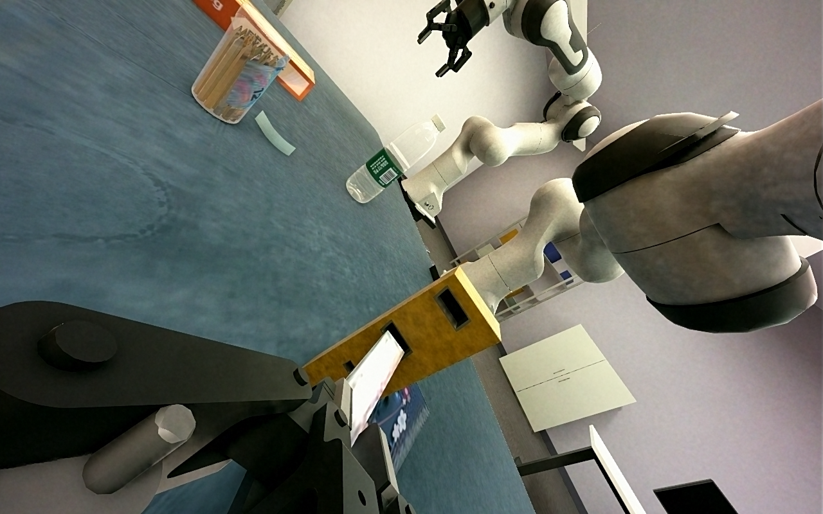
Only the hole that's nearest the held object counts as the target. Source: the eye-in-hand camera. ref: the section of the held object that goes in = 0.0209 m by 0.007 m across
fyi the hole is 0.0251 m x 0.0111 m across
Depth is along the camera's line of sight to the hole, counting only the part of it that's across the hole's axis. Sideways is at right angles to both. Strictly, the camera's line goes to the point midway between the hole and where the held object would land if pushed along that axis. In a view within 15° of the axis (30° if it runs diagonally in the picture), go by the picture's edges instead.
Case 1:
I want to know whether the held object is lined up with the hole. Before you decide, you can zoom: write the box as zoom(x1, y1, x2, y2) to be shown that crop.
zoom(310, 320, 450, 460)
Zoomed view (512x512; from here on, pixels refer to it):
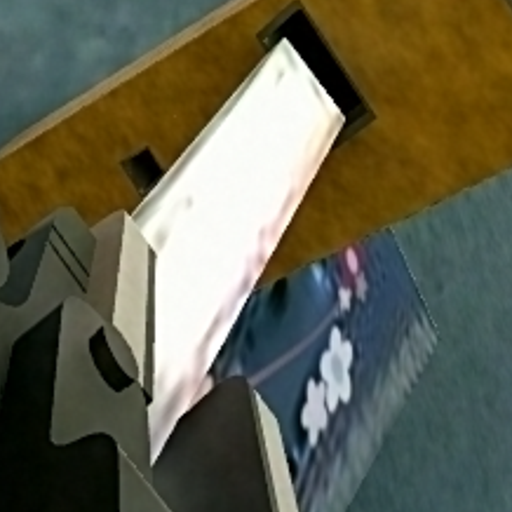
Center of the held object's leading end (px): (303, 85)
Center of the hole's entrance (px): (314, 75)
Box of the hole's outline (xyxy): [264, 9, 367, 140]
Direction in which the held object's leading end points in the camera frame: [0.33, -0.26, 0.91]
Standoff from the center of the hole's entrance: 5 mm
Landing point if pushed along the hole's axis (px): (313, 73)
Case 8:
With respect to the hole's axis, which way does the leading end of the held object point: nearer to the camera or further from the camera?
Nearer
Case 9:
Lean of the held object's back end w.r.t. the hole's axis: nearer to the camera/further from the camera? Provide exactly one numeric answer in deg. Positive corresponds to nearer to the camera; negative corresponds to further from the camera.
-7
